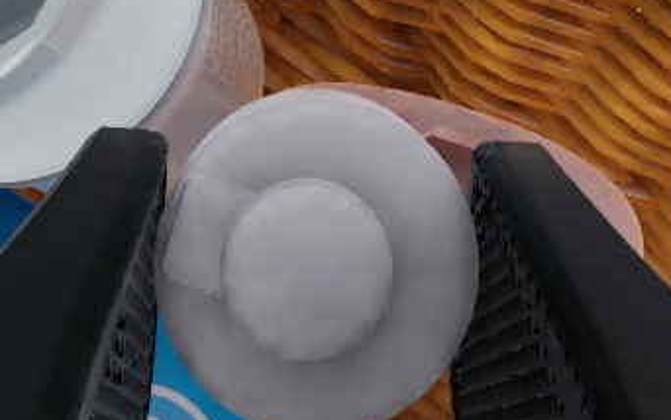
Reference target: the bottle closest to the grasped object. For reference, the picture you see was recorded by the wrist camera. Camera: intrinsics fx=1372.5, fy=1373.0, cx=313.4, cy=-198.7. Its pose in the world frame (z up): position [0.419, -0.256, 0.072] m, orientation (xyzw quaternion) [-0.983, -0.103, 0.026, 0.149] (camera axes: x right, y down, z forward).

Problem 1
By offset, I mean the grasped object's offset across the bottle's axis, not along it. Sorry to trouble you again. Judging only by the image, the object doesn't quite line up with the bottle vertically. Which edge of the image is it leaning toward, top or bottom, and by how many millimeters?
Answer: Bottom, 2 mm
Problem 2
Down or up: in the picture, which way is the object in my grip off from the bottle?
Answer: down
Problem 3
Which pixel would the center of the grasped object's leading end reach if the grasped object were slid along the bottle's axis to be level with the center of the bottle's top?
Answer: (315, 235)
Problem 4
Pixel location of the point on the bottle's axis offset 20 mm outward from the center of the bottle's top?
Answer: (466, 216)
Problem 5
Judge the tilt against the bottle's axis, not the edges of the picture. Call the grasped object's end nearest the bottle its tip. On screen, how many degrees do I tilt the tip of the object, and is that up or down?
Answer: 9°, down
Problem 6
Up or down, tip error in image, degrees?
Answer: Up 9°
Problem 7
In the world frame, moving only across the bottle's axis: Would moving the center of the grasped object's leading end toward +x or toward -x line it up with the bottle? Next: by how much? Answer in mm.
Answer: 12 mm +x
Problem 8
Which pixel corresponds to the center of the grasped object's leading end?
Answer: (312, 235)
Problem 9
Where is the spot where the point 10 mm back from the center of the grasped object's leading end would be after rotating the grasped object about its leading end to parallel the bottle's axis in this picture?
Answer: (309, 236)
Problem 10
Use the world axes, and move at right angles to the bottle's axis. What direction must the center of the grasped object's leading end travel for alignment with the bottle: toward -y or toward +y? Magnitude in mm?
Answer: 4 mm +y
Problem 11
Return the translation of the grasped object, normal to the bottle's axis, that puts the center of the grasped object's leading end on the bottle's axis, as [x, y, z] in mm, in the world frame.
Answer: [12.3, 4.3, 0.0]
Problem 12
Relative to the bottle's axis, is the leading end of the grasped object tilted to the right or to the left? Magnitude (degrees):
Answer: 3° left
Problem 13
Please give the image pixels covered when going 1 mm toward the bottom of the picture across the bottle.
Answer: 10.8
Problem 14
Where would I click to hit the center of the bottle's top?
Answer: (448, 218)
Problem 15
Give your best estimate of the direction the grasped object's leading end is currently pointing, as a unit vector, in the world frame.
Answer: [-0.08, 0.14, -0.99]
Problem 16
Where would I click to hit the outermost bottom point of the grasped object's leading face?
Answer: (311, 388)
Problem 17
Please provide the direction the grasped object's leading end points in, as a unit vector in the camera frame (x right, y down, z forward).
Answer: [-0.03, 0.14, 0.99]
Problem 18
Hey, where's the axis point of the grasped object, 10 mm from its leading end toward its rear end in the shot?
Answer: (315, 256)
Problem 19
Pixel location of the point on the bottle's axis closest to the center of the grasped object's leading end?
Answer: (460, 216)
